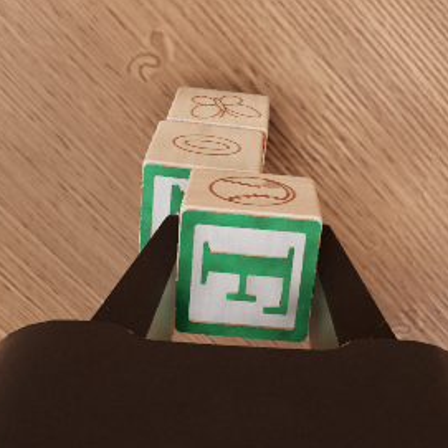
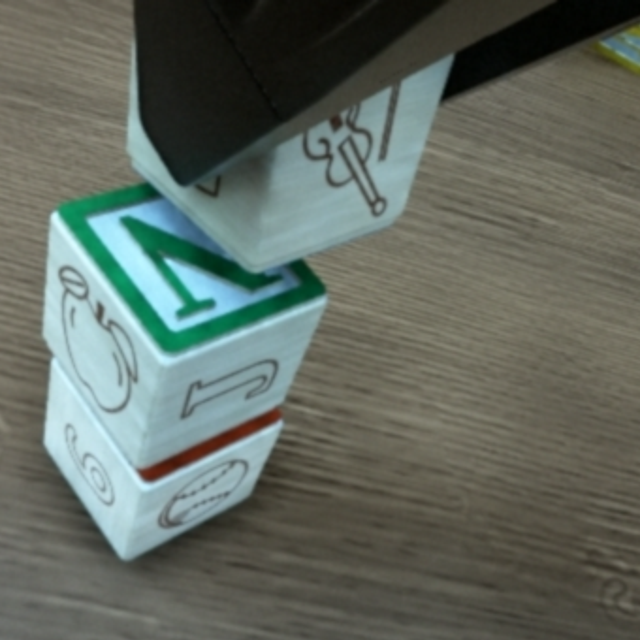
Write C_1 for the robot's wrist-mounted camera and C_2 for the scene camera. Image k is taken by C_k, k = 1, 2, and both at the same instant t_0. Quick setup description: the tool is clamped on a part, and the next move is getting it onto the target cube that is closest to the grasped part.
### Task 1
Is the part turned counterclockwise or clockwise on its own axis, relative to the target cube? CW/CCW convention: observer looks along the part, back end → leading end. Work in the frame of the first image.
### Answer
counterclockwise

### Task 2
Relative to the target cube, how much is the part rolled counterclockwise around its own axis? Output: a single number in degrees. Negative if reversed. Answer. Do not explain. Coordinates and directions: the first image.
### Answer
2

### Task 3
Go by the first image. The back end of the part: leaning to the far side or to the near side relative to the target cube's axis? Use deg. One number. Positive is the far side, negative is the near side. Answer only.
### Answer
-9

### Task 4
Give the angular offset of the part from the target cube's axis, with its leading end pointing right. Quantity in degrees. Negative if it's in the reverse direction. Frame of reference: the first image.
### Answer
0

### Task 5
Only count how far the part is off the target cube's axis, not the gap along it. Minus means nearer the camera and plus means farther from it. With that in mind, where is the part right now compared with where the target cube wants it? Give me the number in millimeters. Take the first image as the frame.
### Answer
-3 mm

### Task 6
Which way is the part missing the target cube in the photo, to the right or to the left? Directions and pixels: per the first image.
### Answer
It's missing it to the right.
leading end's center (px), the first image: (247, 227)
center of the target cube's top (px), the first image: (196, 221)
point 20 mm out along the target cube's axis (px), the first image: (187, 264)
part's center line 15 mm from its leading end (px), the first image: (246, 251)
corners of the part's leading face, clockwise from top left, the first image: (193, 166), (312, 176), (299, 284), (186, 275)
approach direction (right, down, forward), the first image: [0.05, -0.41, 0.91]
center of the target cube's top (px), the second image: (196, 250)
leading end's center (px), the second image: (265, 193)
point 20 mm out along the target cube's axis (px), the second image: (226, 135)
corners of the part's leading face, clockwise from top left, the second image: (125, 162), (277, 125), (399, 223), (251, 277)
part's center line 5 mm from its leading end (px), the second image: (271, 163)
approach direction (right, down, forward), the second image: [-0.31, 0.53, 0.79]
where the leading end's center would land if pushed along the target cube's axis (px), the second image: (258, 216)
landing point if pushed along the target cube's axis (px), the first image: (248, 218)

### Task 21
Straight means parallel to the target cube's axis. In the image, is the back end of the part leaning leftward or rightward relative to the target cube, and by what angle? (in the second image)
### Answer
Leftward, 6°

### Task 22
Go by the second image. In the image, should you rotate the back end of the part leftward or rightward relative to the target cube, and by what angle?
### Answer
Rightward, 6°

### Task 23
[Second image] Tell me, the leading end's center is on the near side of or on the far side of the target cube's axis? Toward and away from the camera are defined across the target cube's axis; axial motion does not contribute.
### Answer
far side

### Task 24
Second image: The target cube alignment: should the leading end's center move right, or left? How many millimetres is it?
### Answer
7 mm left

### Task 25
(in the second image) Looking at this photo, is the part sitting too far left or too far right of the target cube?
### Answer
It's sitting too far right.
